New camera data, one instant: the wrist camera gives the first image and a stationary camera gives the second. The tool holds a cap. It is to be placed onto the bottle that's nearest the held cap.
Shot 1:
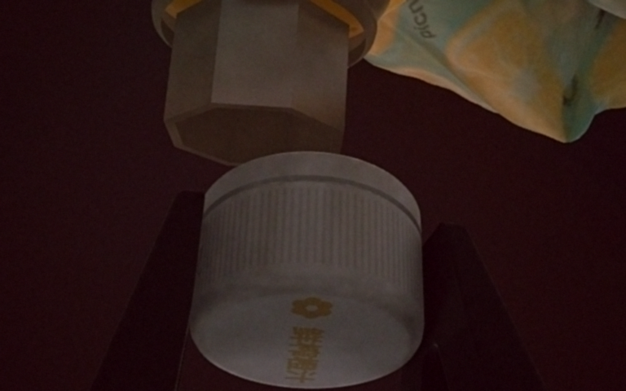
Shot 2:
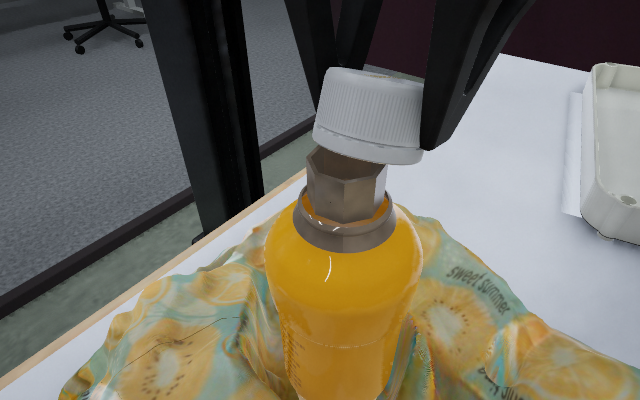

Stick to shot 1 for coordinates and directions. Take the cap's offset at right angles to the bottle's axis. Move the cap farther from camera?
No
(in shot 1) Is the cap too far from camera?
Yes
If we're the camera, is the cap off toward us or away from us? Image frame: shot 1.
away from us
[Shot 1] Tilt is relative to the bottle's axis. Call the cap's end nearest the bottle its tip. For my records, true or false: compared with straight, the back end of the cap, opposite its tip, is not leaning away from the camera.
True
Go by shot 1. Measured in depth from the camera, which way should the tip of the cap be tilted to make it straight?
Toward the camera
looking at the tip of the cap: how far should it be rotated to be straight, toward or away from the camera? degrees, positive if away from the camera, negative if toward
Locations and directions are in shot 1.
-21°
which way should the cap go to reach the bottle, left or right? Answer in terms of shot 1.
left
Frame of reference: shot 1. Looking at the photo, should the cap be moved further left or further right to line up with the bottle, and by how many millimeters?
Further left, 8 mm
